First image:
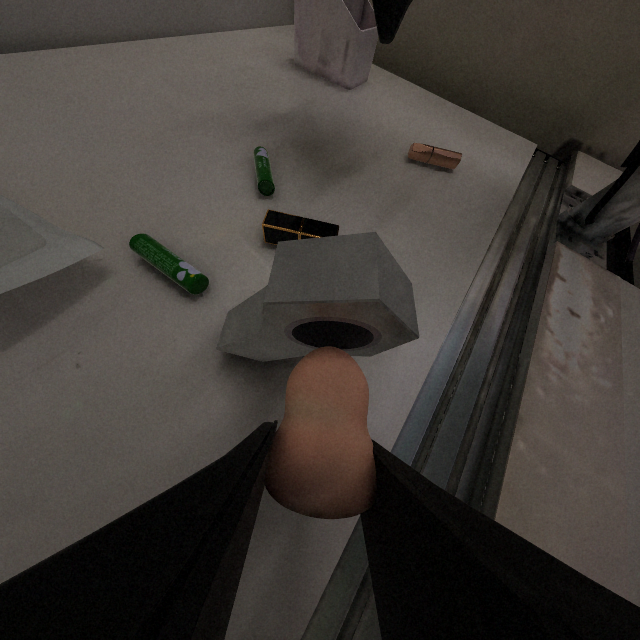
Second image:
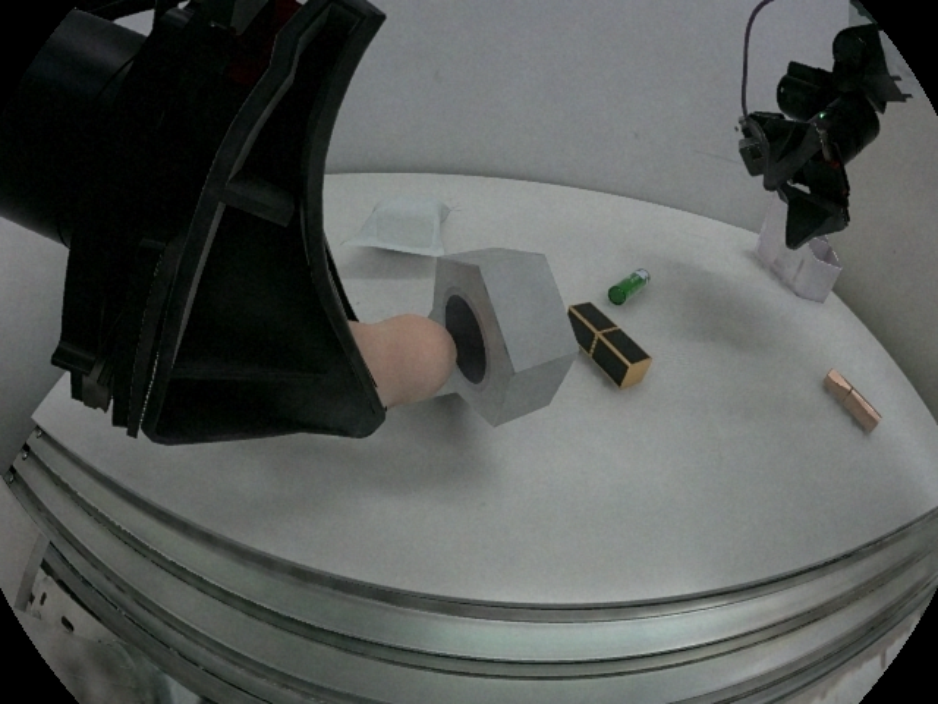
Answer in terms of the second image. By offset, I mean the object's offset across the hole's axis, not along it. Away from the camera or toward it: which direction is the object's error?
Away from the camera.
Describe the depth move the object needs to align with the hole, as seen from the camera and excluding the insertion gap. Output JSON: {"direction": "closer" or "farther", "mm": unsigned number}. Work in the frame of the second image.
{"direction": "closer", "mm": 1.4}
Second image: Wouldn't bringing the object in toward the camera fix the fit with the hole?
Yes
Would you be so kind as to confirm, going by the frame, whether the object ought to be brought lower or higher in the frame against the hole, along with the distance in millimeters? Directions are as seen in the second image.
Higher, 1.3 mm
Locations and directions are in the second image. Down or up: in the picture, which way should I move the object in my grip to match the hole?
up
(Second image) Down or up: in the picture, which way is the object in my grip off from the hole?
down
